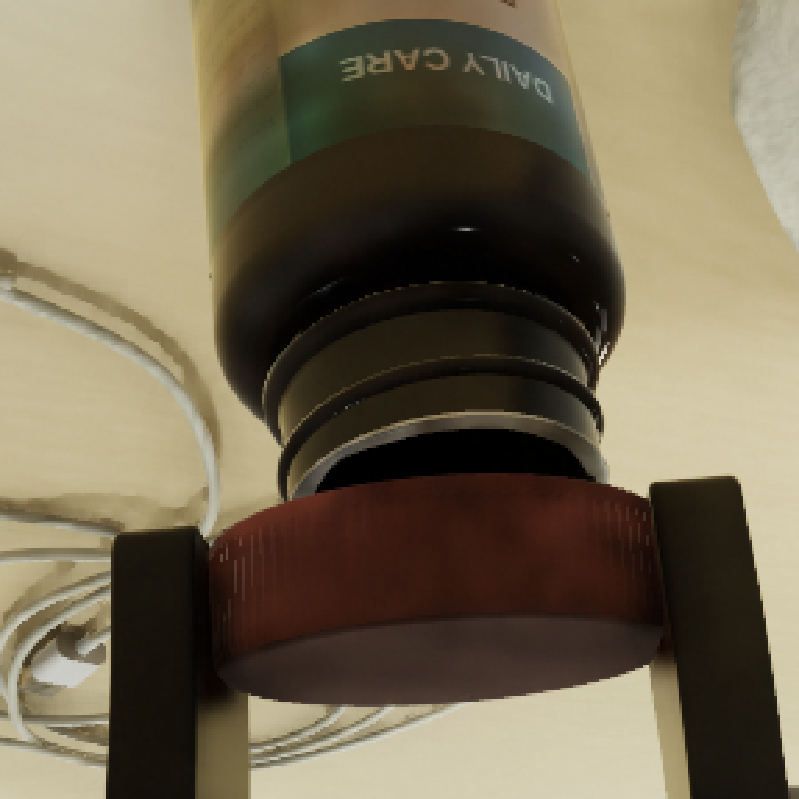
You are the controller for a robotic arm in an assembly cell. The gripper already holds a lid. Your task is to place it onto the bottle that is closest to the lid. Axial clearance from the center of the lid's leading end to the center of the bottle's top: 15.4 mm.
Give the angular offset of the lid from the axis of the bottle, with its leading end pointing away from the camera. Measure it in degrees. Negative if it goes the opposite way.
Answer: -12
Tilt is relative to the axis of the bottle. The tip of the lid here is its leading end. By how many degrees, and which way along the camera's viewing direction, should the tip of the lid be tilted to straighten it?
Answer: 12° away from the camera
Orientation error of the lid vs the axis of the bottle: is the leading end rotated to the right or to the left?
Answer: right
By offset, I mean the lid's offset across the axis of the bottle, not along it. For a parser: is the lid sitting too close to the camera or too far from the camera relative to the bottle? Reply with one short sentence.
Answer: It is too close to the camera.
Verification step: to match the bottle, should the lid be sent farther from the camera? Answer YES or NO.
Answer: YES
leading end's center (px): (438,548)
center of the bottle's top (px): (449,508)
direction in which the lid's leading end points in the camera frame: [-0.07, -0.97, 0.24]
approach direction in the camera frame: [-0.13, -0.89, 0.44]
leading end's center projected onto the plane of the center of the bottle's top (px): (417,406)
